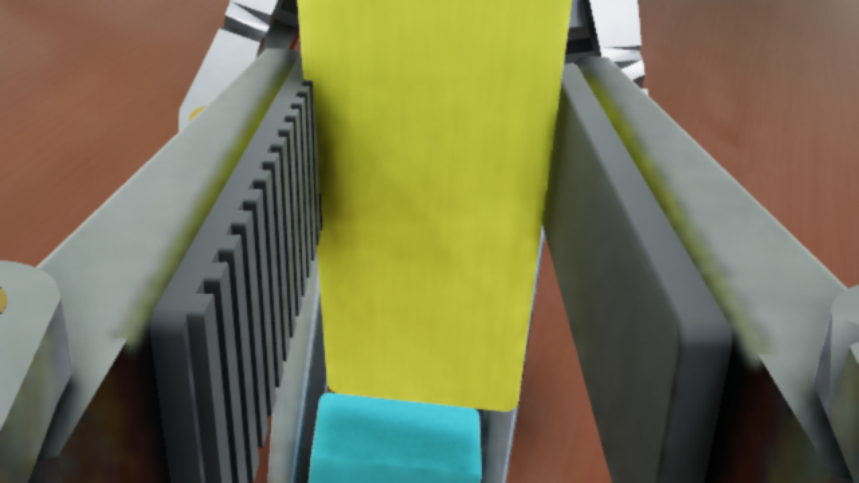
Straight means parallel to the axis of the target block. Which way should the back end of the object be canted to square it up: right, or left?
It should be canted right.
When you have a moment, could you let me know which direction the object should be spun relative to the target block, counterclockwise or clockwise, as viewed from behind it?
Counterclockwise
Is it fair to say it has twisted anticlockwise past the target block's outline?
No
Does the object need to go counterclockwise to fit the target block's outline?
Yes
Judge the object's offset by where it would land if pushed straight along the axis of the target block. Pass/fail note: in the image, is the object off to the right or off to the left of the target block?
Off to the right
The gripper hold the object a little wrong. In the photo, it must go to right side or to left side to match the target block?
Left side
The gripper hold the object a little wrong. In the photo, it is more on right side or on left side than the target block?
Right side
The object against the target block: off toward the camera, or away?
toward the camera
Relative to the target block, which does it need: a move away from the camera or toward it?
away
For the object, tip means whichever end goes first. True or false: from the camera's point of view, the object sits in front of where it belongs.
True
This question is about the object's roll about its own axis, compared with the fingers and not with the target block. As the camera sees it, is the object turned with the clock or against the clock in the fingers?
with
